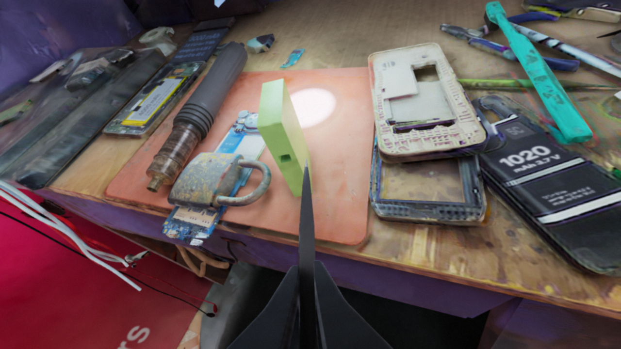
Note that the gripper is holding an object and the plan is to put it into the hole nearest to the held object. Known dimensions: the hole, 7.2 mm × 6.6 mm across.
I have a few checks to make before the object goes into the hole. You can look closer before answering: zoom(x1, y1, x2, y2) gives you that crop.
zoom(250, 140, 350, 240)
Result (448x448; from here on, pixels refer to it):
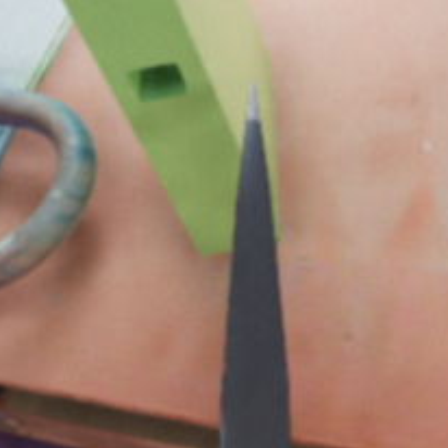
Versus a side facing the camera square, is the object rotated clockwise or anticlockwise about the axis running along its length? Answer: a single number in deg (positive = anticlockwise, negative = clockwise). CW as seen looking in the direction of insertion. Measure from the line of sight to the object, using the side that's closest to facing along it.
-7
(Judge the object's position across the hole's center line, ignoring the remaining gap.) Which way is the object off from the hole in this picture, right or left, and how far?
Right, 13 mm
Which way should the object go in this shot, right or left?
It should go left.
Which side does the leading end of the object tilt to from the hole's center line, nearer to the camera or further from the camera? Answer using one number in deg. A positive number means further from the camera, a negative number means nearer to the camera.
-1
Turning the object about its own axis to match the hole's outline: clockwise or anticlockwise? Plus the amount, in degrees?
21 degrees anticlockwise
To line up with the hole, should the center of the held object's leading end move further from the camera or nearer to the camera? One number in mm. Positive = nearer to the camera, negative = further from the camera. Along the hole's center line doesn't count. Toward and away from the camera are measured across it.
-2
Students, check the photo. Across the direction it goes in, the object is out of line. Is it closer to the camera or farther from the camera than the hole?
Closer
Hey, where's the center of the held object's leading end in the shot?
(251, 86)
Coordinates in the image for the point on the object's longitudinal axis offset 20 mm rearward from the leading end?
(252, 211)
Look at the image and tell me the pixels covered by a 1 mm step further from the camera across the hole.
4.9
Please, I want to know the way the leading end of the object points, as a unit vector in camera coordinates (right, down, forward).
[-0.01, -0.81, 0.59]
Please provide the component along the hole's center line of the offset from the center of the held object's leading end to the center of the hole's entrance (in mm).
3
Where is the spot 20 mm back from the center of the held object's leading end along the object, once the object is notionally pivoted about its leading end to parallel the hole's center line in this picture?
(256, 208)
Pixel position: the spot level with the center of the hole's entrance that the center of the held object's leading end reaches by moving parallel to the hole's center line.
(251, 72)
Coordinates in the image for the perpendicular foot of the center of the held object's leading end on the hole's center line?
(157, 97)
